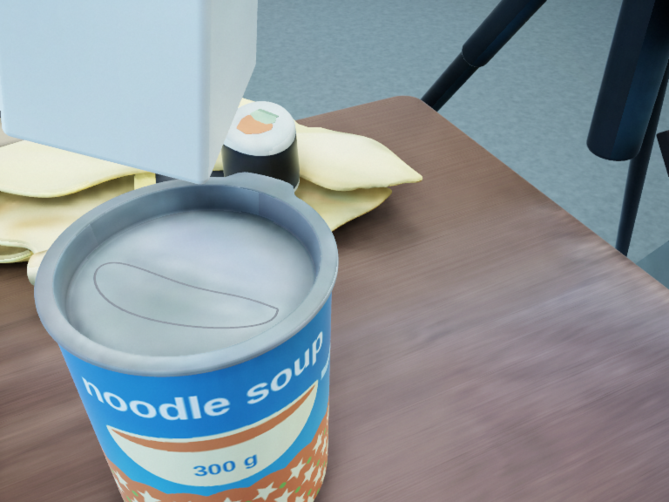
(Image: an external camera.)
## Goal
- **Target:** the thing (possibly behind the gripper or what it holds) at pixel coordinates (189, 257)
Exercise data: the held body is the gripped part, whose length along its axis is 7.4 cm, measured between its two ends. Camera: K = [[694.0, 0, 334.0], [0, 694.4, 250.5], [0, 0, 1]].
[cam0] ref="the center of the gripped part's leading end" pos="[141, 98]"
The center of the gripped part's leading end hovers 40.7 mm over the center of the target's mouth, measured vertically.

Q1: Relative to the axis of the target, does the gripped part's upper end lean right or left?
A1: right
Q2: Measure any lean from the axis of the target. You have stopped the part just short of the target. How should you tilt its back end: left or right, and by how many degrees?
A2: Left, 8°
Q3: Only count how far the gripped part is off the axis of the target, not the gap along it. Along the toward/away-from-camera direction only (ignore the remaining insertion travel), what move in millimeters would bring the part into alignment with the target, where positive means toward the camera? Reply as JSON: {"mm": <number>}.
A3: {"mm": -2.4}
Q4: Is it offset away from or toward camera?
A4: Toward
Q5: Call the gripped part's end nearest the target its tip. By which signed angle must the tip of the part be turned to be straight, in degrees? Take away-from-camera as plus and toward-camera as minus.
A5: -14°
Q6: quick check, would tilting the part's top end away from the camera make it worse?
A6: no
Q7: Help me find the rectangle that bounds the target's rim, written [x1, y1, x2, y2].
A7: [53, 184, 320, 355]
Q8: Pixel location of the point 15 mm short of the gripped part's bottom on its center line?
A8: [139, 26]
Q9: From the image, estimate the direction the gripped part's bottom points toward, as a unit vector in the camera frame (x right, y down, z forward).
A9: [-0.19, 0.63, 0.76]
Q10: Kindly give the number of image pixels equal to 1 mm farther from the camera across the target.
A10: 2.8
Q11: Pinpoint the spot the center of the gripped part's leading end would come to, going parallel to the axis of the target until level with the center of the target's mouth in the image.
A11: [174, 267]
